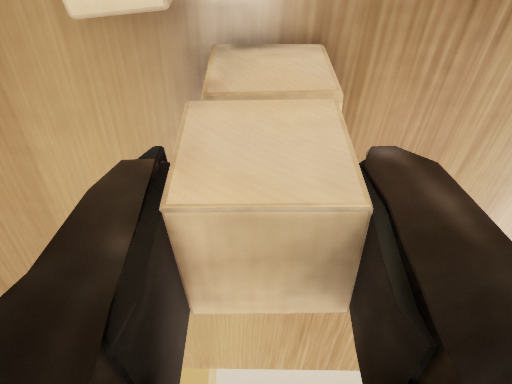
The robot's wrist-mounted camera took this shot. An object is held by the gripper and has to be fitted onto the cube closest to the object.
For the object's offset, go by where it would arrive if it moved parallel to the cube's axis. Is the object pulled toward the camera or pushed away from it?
pulled
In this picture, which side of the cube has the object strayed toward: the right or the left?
It has strayed toward the left.
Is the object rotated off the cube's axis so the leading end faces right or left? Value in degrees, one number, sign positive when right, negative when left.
+1
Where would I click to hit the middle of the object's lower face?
[264, 158]
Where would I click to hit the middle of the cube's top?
[272, 150]
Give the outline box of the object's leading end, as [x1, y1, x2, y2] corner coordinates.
[184, 95, 341, 208]
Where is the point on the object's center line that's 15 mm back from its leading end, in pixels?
[265, 205]
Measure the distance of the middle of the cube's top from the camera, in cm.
9.0 cm
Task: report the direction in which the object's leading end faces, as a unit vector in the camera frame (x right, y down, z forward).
[0.01, -0.67, 0.74]
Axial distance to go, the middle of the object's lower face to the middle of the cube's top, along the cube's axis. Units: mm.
6 mm
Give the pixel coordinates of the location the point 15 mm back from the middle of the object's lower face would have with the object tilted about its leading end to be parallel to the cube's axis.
[266, 204]
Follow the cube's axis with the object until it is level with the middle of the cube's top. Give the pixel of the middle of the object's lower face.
[264, 144]
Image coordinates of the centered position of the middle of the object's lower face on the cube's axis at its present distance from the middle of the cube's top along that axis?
[274, 165]
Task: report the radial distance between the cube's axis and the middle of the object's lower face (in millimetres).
3
